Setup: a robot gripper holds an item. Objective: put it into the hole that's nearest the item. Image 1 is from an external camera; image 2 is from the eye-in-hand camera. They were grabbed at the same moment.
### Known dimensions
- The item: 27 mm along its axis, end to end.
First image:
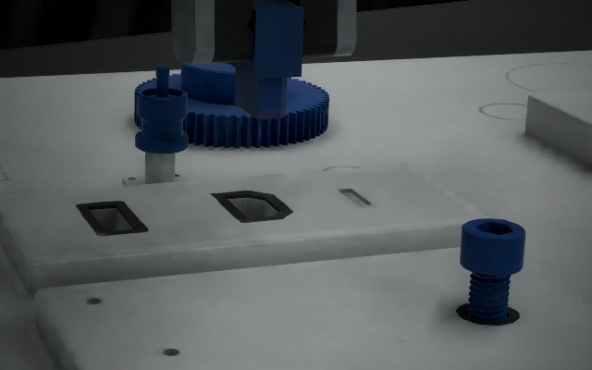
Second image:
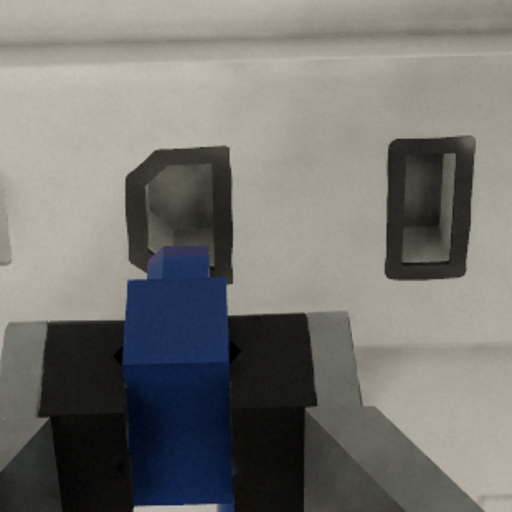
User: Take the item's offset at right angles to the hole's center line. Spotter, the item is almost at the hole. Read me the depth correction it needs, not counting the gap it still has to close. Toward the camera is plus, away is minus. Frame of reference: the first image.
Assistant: -3 mm
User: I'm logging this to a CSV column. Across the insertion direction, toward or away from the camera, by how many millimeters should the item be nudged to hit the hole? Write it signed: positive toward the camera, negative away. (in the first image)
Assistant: -3
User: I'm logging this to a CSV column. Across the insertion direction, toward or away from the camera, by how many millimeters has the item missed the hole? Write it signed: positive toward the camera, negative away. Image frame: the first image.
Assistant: 3
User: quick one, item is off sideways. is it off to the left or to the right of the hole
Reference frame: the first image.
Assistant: to the right
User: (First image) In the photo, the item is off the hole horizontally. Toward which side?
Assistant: The right side
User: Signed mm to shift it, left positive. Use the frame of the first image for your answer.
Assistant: 1 mm
